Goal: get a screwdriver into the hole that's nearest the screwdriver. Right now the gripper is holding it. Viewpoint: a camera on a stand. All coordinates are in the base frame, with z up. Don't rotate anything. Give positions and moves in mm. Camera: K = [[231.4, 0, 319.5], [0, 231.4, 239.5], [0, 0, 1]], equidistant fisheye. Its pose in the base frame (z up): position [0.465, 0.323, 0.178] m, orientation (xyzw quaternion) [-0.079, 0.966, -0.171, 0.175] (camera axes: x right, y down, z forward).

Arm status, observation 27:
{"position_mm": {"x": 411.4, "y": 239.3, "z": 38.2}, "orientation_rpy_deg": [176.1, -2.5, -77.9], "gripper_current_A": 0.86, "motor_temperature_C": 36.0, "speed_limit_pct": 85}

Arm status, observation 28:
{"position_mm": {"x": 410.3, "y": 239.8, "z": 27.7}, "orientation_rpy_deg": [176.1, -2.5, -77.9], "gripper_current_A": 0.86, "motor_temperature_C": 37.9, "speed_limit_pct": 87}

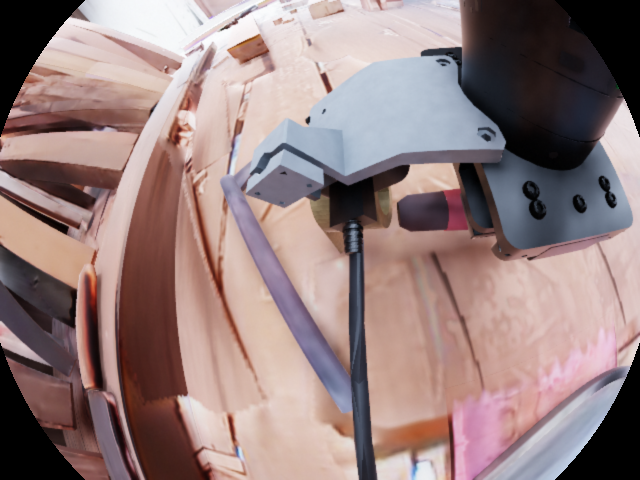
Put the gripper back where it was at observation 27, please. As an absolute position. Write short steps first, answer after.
Now at {"x": 410.3, "y": 239.8, "z": 27.7}
Move by {"x": 1.1, "y": -0.5, "z": 10.5}
x: 410.3 + 1.1 = 411.4
y: 239.8 - 0.5 = 239.3
z: 27.7 + 10.5 = 38.2
=> {"x": 411.4, "y": 239.3, "z": 38.2}

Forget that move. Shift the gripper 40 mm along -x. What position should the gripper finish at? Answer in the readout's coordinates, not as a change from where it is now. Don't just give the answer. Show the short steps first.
Now at {"x": 410.3, "y": 239.8, "z": 27.7}
Move by {"x": -40.0, "y": 0.0, "z": 0.0}
x: 410.3 - 40.0 = 370.3
y: 239.8 + 0.0 = 239.8
z: 27.7 + 0.0 = 27.7
=> {"x": 370.3, "y": 239.8, "z": 27.7}
